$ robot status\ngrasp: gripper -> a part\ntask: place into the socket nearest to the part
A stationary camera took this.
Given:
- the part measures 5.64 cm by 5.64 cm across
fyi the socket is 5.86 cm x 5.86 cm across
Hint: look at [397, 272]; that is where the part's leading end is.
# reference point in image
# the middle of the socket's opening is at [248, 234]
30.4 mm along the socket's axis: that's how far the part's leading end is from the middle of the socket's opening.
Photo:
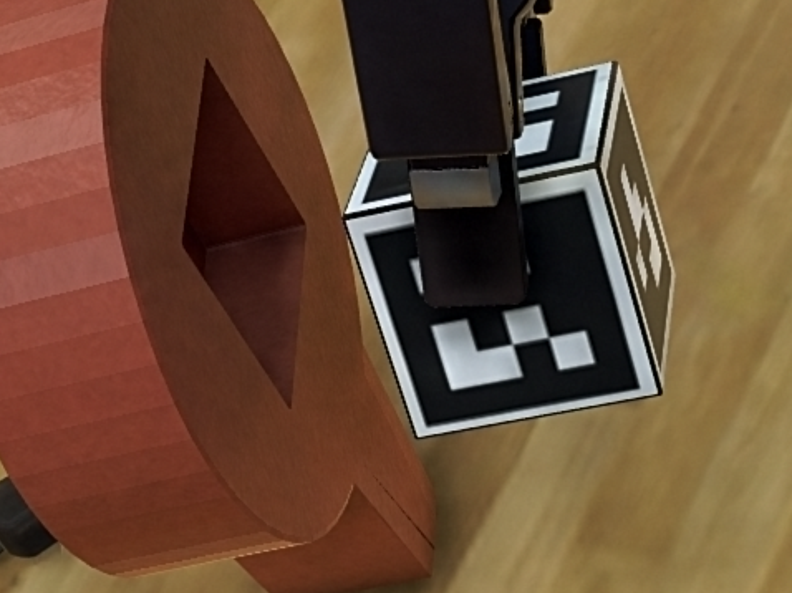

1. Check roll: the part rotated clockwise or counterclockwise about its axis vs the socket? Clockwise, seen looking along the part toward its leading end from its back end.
clockwise
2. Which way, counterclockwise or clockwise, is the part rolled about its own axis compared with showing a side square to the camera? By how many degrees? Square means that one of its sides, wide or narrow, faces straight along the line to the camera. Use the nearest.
25 degrees counterclockwise
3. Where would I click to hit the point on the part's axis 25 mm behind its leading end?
[503, 251]
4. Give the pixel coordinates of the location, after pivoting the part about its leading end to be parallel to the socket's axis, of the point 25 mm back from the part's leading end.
[501, 248]
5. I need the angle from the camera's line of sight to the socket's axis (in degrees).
70
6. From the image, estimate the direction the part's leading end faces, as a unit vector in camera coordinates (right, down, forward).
[-0.95, 0.18, 0.27]
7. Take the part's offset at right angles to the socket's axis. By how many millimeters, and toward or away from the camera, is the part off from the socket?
6 mm away from the camera.
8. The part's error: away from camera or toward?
Away from the camera.
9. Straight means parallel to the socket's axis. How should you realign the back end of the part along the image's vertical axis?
Tilt it up
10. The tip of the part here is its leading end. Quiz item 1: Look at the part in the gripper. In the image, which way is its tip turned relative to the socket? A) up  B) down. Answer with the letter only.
A
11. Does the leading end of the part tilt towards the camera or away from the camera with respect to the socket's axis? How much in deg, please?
2 degrees towards
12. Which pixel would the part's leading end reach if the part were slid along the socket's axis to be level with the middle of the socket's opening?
[274, 301]
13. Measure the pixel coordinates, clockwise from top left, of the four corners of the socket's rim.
[205, 55], [306, 225], [290, 411], [181, 244]
